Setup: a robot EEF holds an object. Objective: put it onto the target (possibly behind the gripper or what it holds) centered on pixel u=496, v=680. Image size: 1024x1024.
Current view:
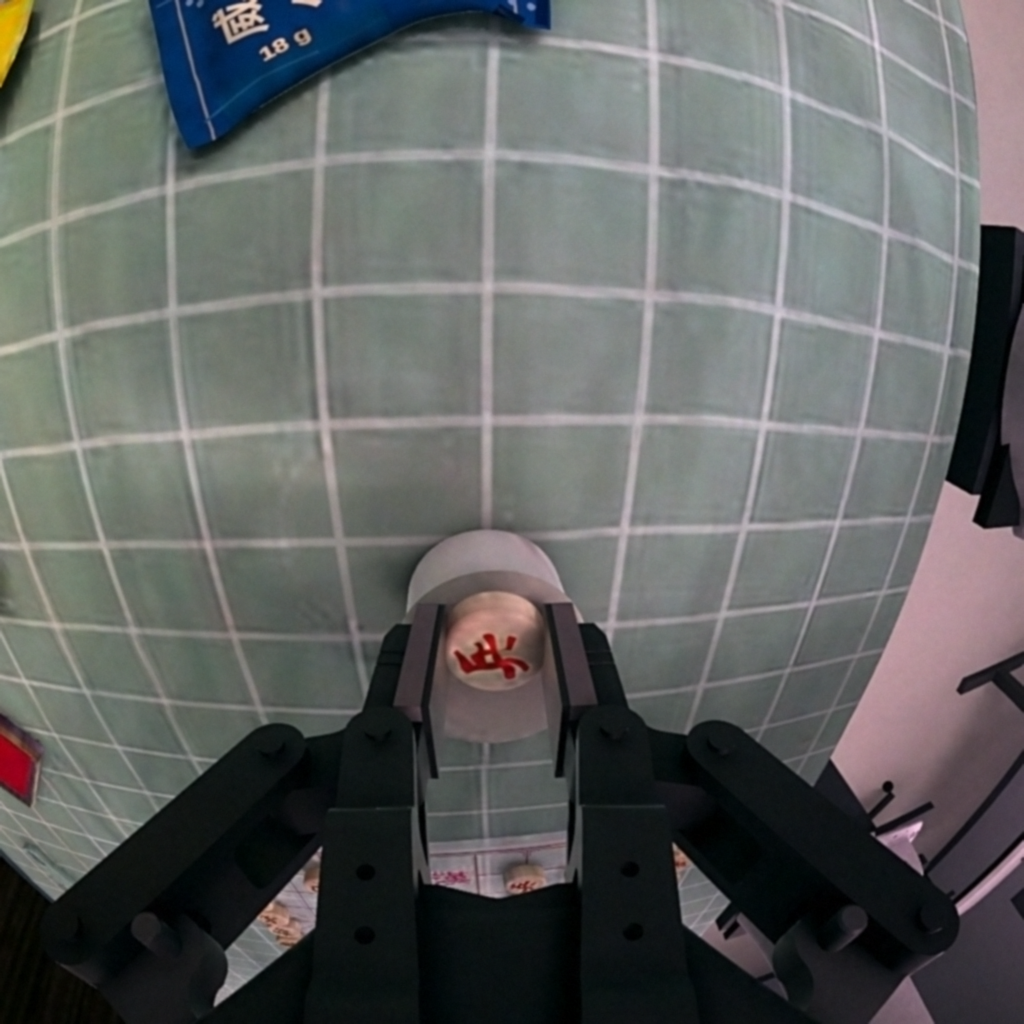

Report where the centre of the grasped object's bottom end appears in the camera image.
(495, 630)
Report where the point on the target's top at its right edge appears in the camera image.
(594, 665)
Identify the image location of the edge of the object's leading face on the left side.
(445, 633)
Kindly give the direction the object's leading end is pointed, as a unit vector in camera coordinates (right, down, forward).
[-0.03, -0.42, 0.91]
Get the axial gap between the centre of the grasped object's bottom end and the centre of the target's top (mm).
1.7 mm
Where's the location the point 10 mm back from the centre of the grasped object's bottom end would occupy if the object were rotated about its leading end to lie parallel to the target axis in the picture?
(498, 655)
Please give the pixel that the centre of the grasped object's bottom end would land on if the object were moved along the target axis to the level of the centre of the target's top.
(494, 626)
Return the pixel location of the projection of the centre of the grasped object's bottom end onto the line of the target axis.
(496, 684)
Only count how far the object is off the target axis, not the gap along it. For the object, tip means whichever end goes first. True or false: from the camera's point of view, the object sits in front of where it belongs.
True
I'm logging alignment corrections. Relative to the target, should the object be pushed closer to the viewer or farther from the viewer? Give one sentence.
It should be pushed farther from the viewer.
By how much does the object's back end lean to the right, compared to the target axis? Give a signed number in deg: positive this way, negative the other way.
-4.8
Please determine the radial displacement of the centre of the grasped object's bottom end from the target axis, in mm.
19.0 mm
